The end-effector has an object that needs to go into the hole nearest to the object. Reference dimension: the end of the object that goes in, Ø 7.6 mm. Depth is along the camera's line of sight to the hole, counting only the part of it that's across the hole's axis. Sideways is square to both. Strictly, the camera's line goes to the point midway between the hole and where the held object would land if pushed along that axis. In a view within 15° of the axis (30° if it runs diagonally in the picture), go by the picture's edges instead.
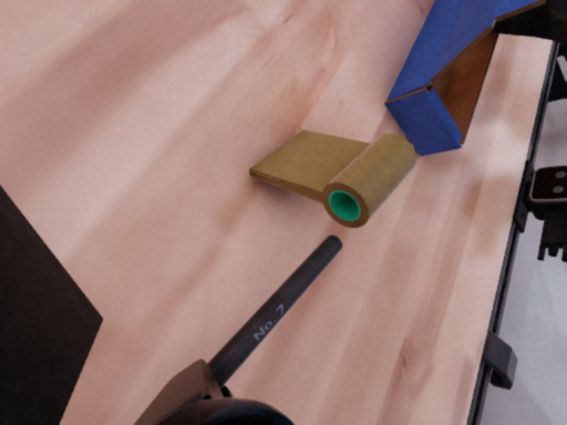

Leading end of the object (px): (337, 239)
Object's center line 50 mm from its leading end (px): (245, 341)
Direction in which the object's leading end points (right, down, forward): [0.63, -0.59, 0.50]
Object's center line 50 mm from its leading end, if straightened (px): (248, 338)
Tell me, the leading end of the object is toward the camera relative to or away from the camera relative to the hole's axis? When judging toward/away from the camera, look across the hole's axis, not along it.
Away
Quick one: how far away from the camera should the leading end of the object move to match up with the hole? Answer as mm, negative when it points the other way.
-7.3
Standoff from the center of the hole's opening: 8.1 mm
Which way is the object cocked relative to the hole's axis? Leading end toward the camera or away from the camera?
Toward
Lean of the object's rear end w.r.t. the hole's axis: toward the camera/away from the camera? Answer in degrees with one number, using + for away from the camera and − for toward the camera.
5
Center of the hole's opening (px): (344, 206)
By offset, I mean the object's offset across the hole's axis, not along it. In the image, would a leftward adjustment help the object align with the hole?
Yes
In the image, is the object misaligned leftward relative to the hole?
No
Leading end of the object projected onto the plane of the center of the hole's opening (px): (348, 227)
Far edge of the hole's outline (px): (337, 213)
